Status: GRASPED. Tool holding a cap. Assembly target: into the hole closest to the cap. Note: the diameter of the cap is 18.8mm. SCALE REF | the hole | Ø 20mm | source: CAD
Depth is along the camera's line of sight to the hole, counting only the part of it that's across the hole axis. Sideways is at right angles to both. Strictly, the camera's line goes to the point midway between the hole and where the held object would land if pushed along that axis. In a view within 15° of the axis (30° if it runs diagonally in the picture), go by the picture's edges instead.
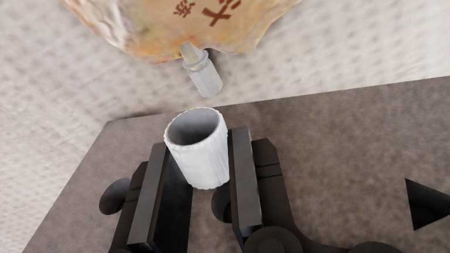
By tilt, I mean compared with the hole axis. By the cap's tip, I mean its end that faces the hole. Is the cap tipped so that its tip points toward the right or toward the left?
Its tip points toward the left.

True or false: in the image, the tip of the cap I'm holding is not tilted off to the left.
False
